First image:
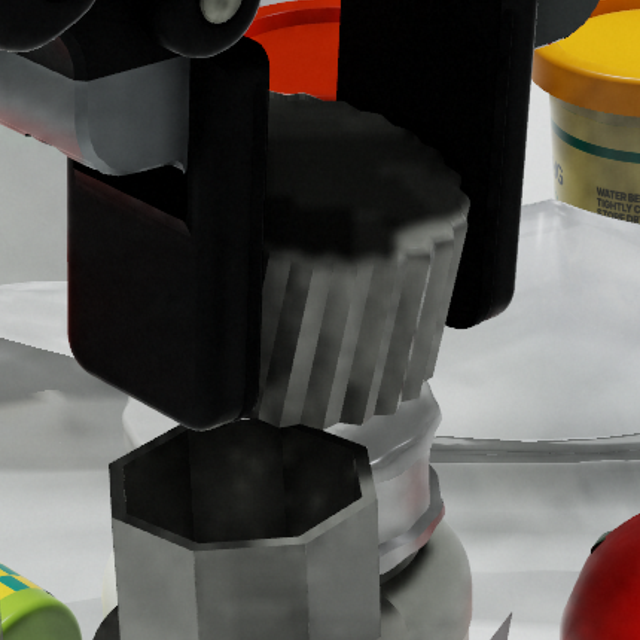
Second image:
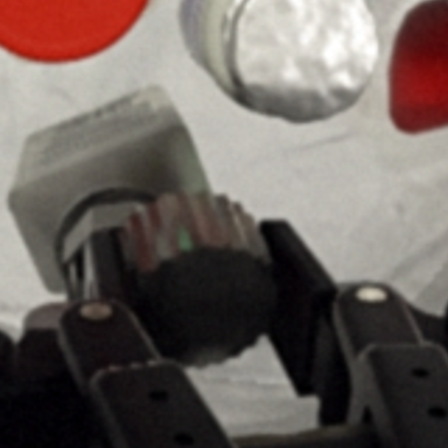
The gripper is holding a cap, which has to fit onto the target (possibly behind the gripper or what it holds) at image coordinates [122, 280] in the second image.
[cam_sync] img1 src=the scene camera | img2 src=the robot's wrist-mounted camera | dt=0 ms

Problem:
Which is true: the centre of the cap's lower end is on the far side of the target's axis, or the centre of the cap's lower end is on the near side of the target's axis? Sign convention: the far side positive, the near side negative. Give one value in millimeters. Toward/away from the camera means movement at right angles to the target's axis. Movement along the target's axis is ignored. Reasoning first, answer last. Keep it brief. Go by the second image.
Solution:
The second image: leading end at [186, 255], target at [122, 280]
The first image: leading end at [275, 332], target at [242, 481]
Let g be the gap along the axis, d the offset away from the second image's camera, and s the offset to the right in the second image
s ≈ 14.7 mm
In the second image it looks -3.7 mm out along the axis: 0.41 g + 0.91 d - 0.09 s = -3.7
In the first image it looks 14.9 mm out along the axis: 0.87 g - 0.3 d + 0.39 s = 14.9
Solving: g = 8.3 mm, d = -6.4 mm
So: -6.4

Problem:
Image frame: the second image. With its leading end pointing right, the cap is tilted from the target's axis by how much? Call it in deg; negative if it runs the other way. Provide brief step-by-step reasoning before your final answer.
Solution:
Leading end at [186, 255]
10 mm back along its center line: [194, 284]
If it were straight, that would be at [191, 274]
The difference has a component of 1.2 px right
At about 4.94 px/mm, that's 1.2 / 4.94 = 0.2 mm
Its back end leans asin(0.2 / 10) = 1° that way, so its leading end points left
So: -1

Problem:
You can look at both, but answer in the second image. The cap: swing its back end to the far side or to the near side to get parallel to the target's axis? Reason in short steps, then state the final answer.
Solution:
Leading end at [186, 255]
10 mm back along its center line: [194, 284]
If it were straight, that would be at [191, 274]
The difference has a component of 10.8 px to the far side
At about 4.48 px/mm, that's 10.8 / 4.48 = 2.4 mm
Its back end leans asin(2.4 / 10) = 14° that way, so its leading end points to the near side
So: Near side

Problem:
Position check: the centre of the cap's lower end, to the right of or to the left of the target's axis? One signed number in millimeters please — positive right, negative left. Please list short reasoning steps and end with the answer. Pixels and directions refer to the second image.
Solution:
Leading end at [186, 255], target at [122, 280]
Gap along the axis ≈ 8.4 mm
Pushed straight on, it lands at [181, 241]
Its miss has a component of 65.7 px right
Scale that way ≈ 4.47 px/mm
Offset = 65.7 / 4.47 = 14.7 mm
So: +14.7
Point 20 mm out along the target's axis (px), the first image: [233, 296]
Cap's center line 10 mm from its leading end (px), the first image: [292, 248]
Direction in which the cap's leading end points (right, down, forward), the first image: [-0.19, 0.78, 0.60]
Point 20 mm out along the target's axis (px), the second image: [126, 320]
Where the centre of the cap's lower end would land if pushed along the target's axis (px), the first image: [278, 405]
